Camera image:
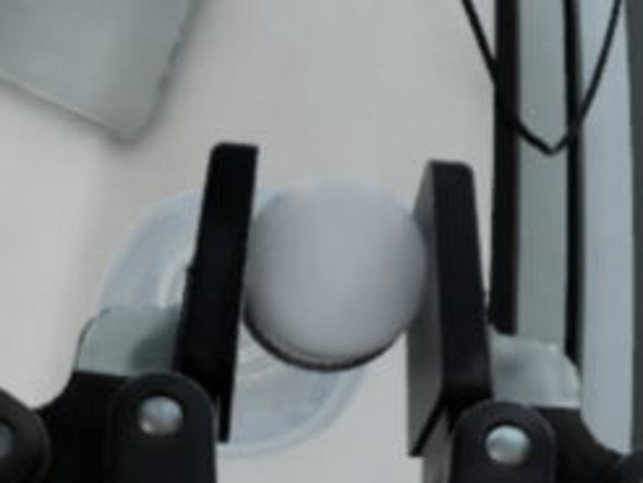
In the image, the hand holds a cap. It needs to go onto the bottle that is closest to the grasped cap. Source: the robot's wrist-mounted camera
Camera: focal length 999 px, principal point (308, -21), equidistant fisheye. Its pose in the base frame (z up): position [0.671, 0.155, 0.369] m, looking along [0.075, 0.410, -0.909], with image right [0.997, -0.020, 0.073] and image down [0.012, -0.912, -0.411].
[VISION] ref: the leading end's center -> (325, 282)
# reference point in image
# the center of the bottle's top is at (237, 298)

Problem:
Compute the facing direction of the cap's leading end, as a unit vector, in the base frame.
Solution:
[0.00, -0.01, -1.00]
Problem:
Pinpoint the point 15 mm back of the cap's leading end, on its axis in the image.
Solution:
(335, 267)
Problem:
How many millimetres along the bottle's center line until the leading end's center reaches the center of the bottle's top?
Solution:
Can't tell exactly from nearly end-on: roughly 22 to 41 mm. A look from the side would help.
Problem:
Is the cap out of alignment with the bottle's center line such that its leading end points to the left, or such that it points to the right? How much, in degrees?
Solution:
0°
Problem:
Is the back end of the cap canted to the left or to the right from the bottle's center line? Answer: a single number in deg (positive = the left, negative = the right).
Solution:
0
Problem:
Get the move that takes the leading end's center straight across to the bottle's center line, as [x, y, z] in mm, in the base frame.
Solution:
[-12.9, 0.2, 0.0]
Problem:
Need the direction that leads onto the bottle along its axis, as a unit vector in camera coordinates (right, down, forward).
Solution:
[-0.07, 0.41, 0.91]
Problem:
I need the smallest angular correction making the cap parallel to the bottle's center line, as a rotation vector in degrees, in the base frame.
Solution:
[1, 0, 0]
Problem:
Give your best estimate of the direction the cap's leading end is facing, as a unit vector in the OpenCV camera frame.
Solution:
[-0.07, 0.42, 0.90]
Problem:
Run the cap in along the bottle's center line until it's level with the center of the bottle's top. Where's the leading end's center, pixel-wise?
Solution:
(312, 299)
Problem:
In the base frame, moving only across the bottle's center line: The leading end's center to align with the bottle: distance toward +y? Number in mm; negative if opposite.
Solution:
0
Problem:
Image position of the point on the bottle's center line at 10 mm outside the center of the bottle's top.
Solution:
(238, 292)
